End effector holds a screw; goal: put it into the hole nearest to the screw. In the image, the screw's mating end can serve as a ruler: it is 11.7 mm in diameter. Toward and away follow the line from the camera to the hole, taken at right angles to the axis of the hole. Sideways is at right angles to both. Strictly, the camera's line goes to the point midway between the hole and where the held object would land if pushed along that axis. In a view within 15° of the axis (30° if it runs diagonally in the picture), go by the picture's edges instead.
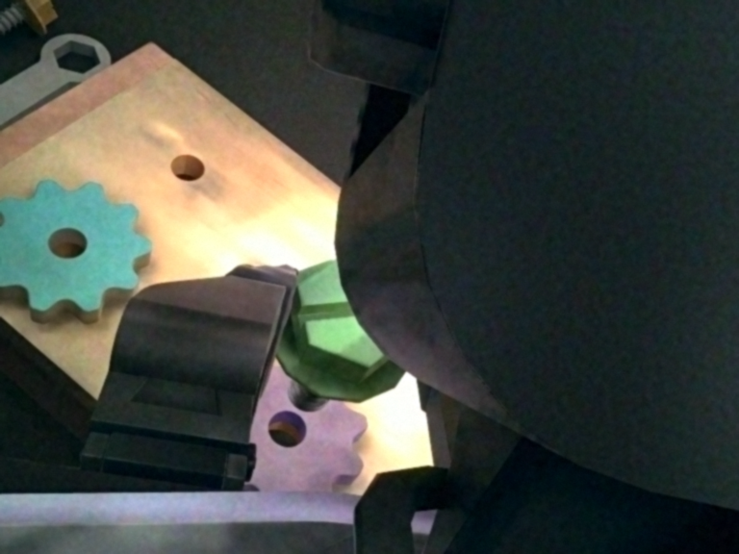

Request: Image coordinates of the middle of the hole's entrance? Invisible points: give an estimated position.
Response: [287, 428]
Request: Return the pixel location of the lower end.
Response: [306, 393]
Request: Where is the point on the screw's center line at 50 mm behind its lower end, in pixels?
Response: [345, 321]
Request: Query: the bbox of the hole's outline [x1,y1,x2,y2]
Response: [268, 411, 306, 447]
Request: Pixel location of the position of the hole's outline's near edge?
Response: [279, 444]
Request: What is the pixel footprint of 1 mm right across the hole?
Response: 3.2
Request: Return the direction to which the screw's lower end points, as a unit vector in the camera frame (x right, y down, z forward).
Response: [-0.24, 0.44, 0.86]
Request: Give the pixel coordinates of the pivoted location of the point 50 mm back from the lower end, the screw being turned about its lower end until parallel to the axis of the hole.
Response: [353, 302]
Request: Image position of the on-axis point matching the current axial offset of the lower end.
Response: [312, 380]
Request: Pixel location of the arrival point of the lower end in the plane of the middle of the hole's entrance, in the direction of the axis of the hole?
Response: [281, 440]
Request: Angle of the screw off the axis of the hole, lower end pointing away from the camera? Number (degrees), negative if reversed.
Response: 6
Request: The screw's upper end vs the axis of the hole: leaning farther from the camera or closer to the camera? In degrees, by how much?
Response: Closer, 6°
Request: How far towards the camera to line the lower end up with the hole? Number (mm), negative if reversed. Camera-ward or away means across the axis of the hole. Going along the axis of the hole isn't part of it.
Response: -4.2
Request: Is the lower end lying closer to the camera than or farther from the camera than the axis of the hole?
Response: Closer
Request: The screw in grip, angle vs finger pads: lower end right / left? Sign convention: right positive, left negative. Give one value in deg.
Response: -2
